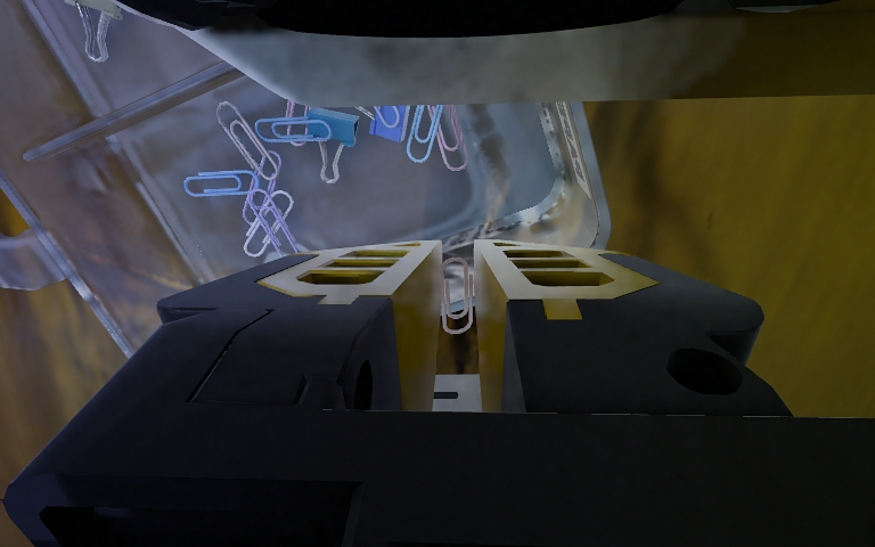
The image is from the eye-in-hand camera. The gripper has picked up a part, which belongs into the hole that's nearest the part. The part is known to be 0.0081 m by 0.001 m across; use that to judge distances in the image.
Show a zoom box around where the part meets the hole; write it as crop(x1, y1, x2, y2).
crop(360, 240, 590, 470)
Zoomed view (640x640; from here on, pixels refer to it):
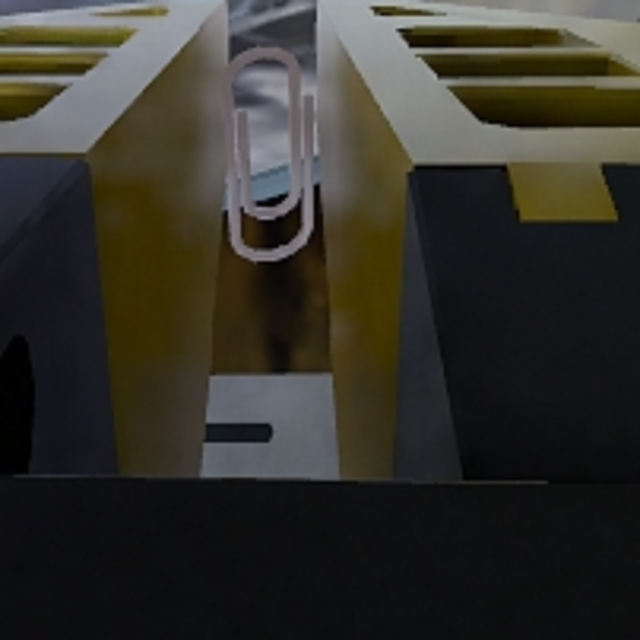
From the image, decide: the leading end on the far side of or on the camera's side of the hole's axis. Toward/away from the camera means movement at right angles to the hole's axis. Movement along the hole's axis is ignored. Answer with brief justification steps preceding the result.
Leading end at (273,259), hole at (228,432)
Gap along the axis ≈ 17.0 mm
Pushed straight in, it lands at (288,358)
Its miss has a component of 61.2 px away from the camera
Scale that way ≈ 8.33 px/mm
Offset = 61.2 / 8.33 = 7.3 mm
Answer: Far side
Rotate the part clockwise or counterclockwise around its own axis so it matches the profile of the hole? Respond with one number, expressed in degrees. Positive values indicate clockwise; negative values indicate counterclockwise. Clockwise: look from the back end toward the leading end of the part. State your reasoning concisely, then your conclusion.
Across its leading end, its midline runs from (243,265) to (302,252)
Matched to the hole, that would run from (242,258) to (303,259)
So it's rolled about 16° counterclockwise
Answer: +16
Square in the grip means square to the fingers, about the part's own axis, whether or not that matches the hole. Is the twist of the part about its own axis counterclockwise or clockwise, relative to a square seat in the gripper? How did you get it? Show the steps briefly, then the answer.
Across its leading end, its midline runs from (243,265) to (302,252)
Square in the fingers, that would run from (242,258) to (303,259)
So it's rolled about 14° counterclockwise
Answer: Counterclockwise
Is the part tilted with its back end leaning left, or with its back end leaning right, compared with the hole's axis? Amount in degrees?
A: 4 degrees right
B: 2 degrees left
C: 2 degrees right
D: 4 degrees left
A
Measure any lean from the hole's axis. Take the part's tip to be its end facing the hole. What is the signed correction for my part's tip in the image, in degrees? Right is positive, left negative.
4°
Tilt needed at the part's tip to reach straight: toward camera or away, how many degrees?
Toward, 2°
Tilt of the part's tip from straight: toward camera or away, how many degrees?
Away, 2°
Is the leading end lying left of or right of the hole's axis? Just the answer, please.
Right
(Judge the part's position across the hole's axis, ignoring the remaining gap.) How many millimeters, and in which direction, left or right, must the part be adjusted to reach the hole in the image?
7.6 mm, left
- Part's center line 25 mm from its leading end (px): (267,79)
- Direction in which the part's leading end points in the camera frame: [0.05, 0.69, 0.72]
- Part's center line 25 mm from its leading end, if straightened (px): (244,73)
